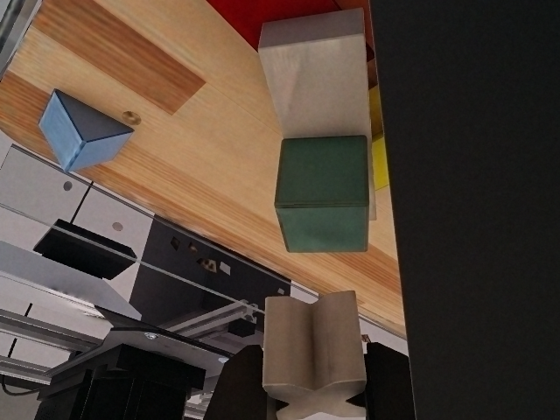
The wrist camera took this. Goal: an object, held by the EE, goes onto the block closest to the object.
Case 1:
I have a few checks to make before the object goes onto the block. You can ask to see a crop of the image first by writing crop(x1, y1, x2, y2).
crop(180, 90, 510, 420)
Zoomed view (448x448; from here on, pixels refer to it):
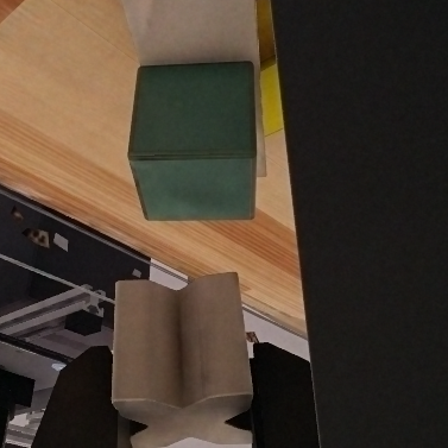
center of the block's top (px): (195, 191)
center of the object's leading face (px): (181, 307)
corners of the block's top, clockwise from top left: (125, 157), (257, 154), (255, 222), (144, 222)
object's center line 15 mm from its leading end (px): (184, 375)
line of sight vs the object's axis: 60°
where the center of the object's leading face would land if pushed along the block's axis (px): (185, 191)

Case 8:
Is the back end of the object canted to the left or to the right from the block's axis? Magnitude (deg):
5° right

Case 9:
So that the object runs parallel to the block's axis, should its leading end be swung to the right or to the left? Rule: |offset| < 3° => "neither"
right

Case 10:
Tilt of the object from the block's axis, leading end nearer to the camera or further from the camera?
further

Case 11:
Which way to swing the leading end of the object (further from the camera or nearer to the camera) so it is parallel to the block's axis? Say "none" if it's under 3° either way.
nearer

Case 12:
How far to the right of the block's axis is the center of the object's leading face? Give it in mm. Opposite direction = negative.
-2.2
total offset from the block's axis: 2.2 mm
